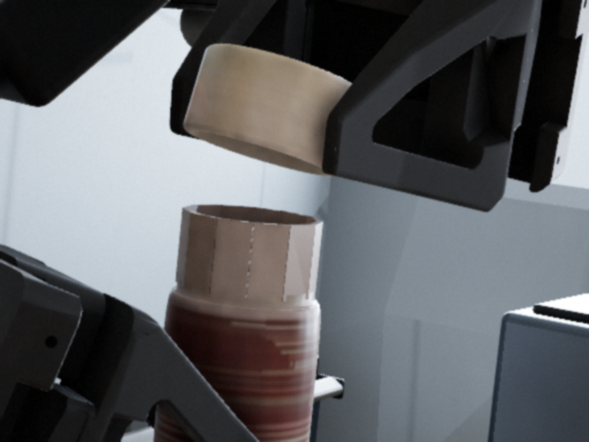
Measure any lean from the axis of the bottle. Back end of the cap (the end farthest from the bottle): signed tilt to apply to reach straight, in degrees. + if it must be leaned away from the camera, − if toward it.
-9.3°
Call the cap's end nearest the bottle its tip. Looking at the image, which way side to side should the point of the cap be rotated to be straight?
Right
